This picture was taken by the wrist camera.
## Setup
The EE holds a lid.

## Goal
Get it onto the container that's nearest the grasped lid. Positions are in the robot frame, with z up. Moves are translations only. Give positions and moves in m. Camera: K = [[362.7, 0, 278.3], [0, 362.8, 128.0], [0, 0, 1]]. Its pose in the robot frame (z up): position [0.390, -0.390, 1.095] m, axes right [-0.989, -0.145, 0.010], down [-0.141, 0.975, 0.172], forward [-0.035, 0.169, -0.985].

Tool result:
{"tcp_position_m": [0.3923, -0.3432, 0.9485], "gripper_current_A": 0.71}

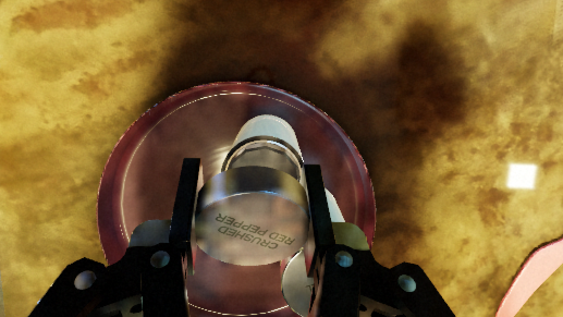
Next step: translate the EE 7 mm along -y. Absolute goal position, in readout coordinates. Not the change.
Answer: [0.3923, -0.3502, 0.9485]
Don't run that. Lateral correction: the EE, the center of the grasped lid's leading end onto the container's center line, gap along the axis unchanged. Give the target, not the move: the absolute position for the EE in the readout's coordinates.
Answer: [0.3890, -0.3418, 0.9485]
